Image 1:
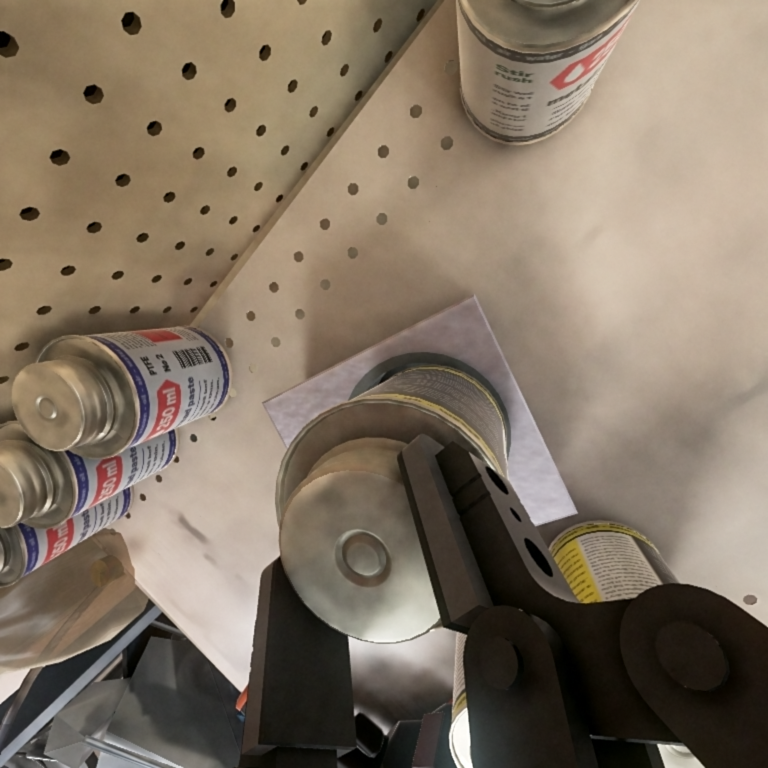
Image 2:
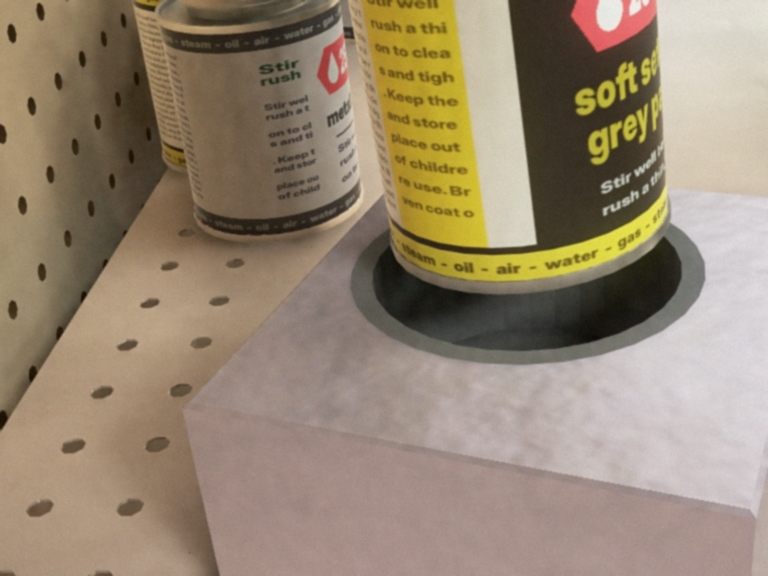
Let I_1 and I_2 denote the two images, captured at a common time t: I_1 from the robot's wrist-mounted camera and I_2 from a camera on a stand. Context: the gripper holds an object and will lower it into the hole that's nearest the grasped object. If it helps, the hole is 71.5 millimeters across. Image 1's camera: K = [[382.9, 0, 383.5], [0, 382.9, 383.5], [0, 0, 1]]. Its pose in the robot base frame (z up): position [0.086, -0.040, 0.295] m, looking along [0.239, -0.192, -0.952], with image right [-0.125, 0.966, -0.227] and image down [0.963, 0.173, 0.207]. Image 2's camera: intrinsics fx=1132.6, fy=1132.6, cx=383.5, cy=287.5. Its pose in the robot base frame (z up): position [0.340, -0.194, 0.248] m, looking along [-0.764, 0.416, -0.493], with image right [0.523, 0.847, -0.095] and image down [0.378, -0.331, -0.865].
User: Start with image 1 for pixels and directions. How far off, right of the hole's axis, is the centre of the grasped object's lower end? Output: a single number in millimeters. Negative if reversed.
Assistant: +4.1

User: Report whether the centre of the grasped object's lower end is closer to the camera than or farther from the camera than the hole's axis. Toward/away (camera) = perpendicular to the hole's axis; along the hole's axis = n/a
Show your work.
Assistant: Image 1: leading end at [432, 435], hole at [422, 435]
Image 2: leading end at [528, 223], hole at [524, 266]
Let g be the gap along the axis, d the offset away from image 1's camera, and s the offset to the right in image 1
s ≈ 4.1 mm
In image 1 it looks -1.8 mm out along the axis: 0.36 g + 0.93 d - 0.03 s = -1.8
In image 2 it looks 10.3 mm out along the axis: 0.87 g - 0.43 d + 0.22 s = 10.3
Solving: g = 8.3 mm, d = -5.0 mm
So: closer

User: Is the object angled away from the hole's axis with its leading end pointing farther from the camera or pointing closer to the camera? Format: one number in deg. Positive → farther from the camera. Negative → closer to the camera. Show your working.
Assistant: Leading end at [432, 435]
50 mm back along its center line: [408, 476]
If it were straight, that would be at [416, 484]
The difference has a component of 4.7 px closer to the camera
At about 2.69 px/mm, that's 4.7 / 2.69 = 1.7 mm
Its back end leans asin(1.7 / 50) = 2° that way, so its leading end points farther from the camera
So: +2

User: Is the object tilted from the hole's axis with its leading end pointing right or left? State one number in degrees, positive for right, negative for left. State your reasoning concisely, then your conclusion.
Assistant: Leading end at [432, 435]
50 mm back along its center line: [408, 476]
If it were straight, that would be at [416, 484]
The difference has a component of 9.9 px left
At about 3.0 px/mm, that's 9.9 / 3.0 = 3.3 mm
Its back end leans asin(3.3 / 50) = 4° that way, so its leading end points right
So: +4
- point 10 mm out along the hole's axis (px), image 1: [420, 443]
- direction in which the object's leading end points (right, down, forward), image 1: [0.28, -0.15, 0.95]
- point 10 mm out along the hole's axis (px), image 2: [522, 229]
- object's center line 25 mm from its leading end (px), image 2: [516, 124]
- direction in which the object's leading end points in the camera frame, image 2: [0.17, 0.86, 0.48]
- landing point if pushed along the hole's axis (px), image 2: [529, 253]
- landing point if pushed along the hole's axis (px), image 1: [434, 429]

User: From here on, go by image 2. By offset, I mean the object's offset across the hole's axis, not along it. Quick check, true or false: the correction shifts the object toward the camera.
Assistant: True

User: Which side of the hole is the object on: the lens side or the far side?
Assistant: the far side
